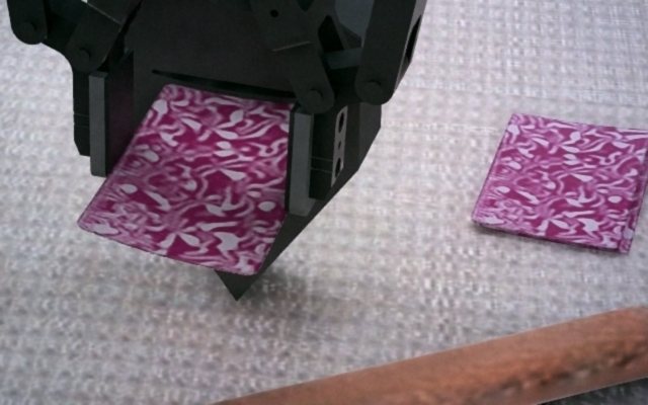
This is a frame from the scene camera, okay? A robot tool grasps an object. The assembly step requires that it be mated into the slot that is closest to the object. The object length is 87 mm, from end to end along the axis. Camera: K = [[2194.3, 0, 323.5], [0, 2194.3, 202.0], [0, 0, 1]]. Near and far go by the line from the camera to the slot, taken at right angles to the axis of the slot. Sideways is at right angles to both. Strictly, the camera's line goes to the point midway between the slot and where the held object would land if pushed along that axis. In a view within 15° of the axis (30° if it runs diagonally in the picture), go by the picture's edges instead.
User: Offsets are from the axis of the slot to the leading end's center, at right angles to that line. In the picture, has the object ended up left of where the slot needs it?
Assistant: No
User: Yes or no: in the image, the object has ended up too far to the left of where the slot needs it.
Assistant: No
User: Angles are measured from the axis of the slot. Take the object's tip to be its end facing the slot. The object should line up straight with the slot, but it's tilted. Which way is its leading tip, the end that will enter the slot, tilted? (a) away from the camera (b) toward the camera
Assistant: b
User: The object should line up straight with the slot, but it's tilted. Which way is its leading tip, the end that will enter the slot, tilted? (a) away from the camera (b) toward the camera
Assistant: b
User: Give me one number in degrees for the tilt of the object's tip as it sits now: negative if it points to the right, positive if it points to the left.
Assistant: +3°
